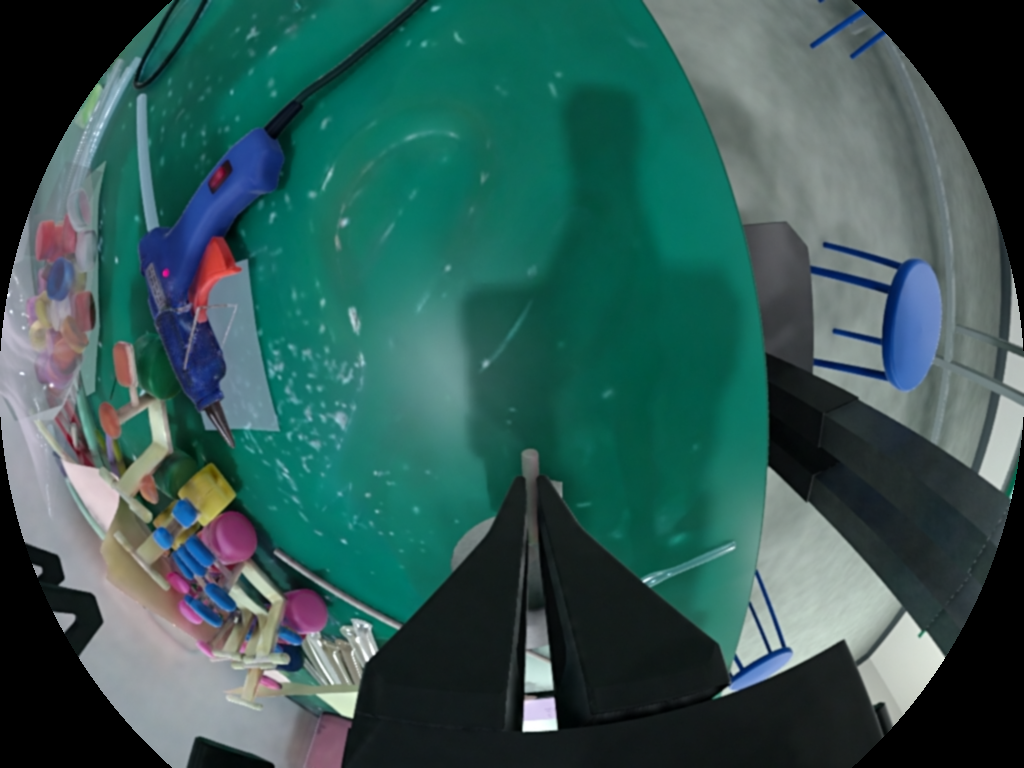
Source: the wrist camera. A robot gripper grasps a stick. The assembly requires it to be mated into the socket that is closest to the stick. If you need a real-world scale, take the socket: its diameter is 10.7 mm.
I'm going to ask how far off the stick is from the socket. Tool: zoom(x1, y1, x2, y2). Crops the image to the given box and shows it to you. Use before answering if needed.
zoom(470, 470, 590, 590)
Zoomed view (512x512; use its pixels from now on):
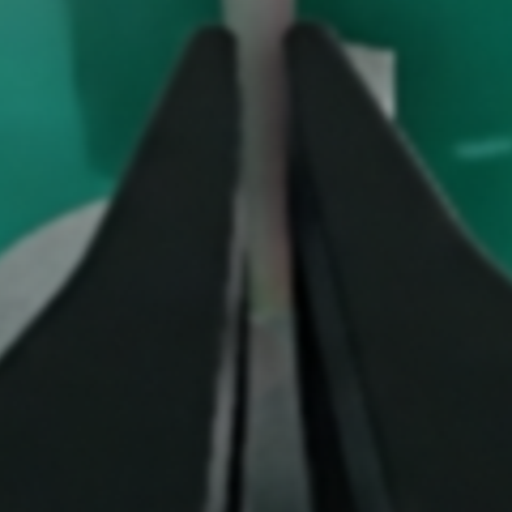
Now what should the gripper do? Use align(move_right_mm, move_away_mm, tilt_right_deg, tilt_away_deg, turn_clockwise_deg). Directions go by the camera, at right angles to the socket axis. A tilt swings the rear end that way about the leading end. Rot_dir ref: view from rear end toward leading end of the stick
align(-4.3, -2.2, -1, 5, 0)
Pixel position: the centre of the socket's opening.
(220, 361)
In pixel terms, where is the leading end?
(268, 298)
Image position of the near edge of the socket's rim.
(223, 408)
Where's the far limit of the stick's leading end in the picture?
(266, 276)
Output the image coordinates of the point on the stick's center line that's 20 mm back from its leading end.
(262, 121)
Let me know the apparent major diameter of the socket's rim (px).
131
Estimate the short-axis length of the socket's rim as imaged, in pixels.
90
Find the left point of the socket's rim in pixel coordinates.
(154, 366)
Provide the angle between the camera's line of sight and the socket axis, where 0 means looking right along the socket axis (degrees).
44
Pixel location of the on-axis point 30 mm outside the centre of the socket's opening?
(193, 73)
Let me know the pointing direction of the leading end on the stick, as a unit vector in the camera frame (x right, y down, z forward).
[0.06, 0.91, 0.40]
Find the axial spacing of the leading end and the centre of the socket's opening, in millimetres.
4.9
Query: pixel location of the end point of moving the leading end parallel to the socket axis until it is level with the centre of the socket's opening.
(271, 339)
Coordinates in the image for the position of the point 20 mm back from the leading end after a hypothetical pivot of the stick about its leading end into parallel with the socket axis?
(255, 106)
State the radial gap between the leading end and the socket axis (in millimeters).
4.8
